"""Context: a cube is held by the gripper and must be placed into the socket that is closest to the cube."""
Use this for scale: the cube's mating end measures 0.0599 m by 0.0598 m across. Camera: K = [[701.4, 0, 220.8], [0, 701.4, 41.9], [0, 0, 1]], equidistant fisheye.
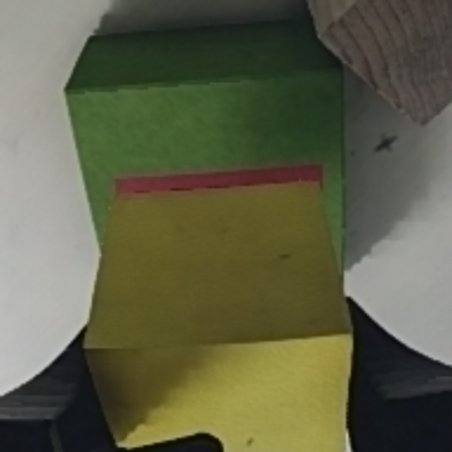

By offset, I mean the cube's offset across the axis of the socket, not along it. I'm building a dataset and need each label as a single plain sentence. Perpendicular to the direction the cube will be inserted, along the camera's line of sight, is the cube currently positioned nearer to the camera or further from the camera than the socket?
It is positioned nearer to the camera.
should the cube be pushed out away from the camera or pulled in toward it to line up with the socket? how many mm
pushed out away from the camera, 24 mm
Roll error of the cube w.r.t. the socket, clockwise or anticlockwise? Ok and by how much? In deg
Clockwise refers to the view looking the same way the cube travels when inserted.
clockwise, 1 degree
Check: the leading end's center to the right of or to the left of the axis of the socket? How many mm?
left, 1 mm
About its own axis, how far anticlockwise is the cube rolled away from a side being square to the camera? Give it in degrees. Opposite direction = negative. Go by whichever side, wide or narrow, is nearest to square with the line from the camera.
+3
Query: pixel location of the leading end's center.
(222, 265)
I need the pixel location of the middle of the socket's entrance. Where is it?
(225, 253)
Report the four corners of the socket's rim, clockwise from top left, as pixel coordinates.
(131, 191), (305, 179), (309, 304), (156, 314)
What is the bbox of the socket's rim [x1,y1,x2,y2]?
[131, 179, 309, 314]
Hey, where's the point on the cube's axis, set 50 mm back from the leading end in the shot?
(225, 391)
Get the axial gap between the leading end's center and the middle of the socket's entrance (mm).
35 mm
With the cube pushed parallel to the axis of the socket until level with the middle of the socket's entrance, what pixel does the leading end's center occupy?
(222, 199)
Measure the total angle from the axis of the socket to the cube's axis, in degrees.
1 degree
